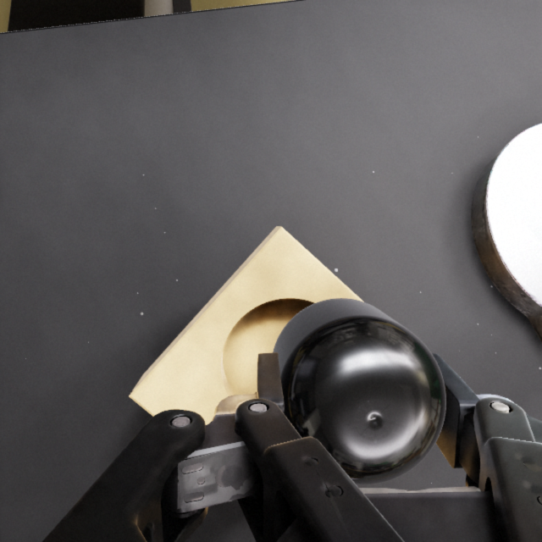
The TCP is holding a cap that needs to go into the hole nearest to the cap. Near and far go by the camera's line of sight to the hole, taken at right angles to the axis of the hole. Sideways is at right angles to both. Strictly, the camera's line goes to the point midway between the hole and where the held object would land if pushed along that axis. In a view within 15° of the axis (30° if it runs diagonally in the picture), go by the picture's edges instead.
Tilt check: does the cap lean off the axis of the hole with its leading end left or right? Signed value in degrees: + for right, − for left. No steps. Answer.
0
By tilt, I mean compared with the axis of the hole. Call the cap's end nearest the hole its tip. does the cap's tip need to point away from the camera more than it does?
no
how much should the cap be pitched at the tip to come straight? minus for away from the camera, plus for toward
+2°
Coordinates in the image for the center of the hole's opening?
(288, 365)
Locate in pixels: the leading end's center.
(340, 366)
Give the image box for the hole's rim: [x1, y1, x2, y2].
[221, 298, 355, 429]
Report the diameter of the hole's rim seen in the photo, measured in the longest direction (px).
136 px
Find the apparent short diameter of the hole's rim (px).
130 px
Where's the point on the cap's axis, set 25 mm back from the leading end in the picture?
(353, 387)
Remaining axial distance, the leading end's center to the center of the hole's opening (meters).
0.011 m
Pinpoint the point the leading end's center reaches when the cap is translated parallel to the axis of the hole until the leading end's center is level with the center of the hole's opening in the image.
(334, 358)
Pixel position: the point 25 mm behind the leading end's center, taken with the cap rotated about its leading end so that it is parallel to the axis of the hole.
(355, 389)
